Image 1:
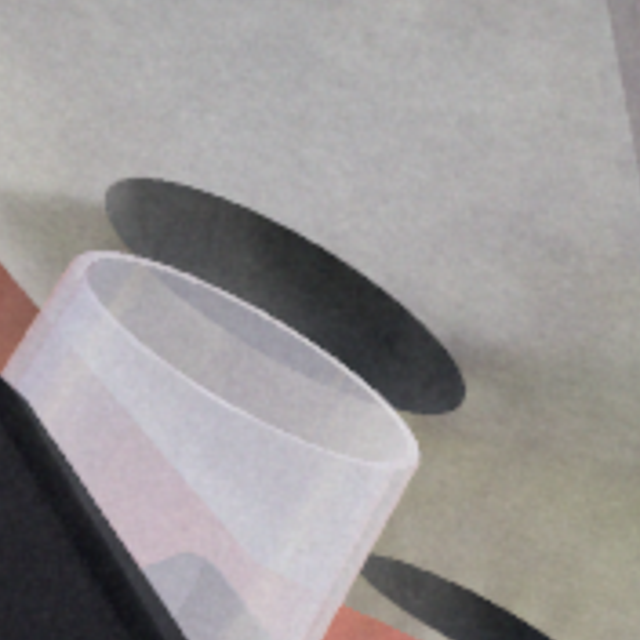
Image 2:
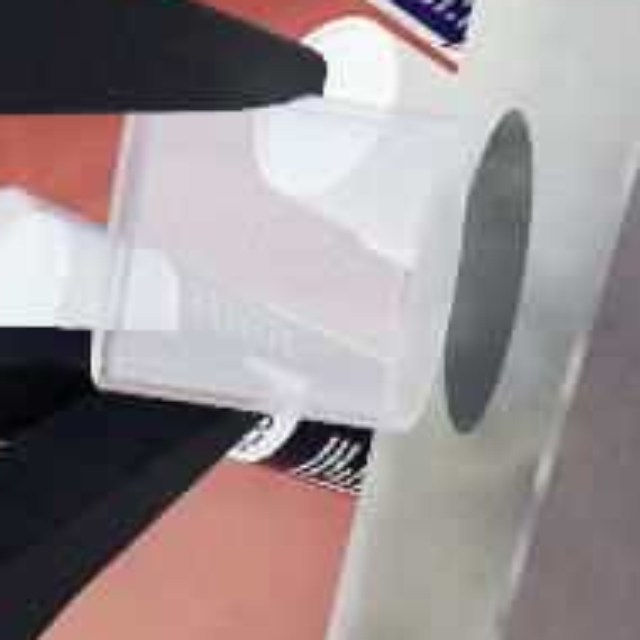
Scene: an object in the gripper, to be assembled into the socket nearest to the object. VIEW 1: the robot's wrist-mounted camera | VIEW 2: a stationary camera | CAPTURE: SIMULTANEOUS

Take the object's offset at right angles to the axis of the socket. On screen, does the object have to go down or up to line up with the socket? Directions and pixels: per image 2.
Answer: Up
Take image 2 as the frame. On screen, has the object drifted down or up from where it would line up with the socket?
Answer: Down
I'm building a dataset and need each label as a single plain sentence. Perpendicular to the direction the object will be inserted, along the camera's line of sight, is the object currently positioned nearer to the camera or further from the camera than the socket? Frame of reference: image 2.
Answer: It is positioned further from the camera.
